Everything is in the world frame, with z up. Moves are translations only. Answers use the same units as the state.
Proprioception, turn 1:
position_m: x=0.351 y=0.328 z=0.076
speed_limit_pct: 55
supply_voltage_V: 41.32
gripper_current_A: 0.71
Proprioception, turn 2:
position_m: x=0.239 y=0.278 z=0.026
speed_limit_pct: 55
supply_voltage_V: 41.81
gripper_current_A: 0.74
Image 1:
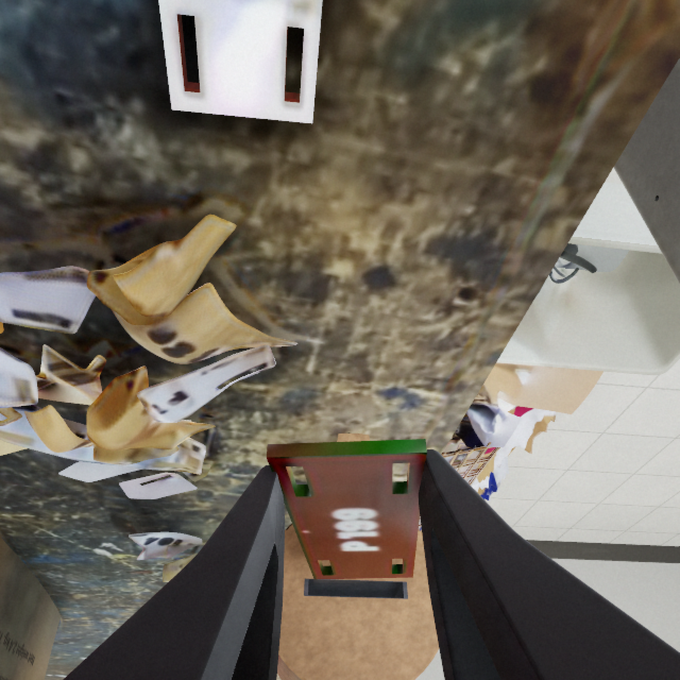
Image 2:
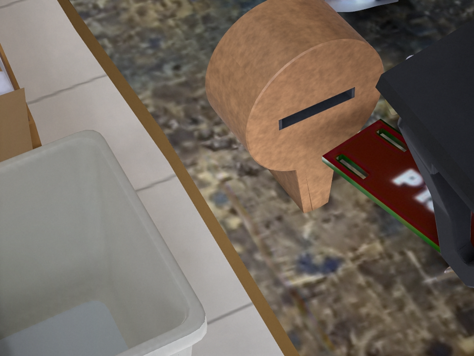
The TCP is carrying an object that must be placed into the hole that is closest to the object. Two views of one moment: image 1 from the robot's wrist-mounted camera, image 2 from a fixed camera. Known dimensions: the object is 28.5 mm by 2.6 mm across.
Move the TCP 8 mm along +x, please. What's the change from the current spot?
x=0.008 y=0.000 z=0.000
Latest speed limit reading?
55%
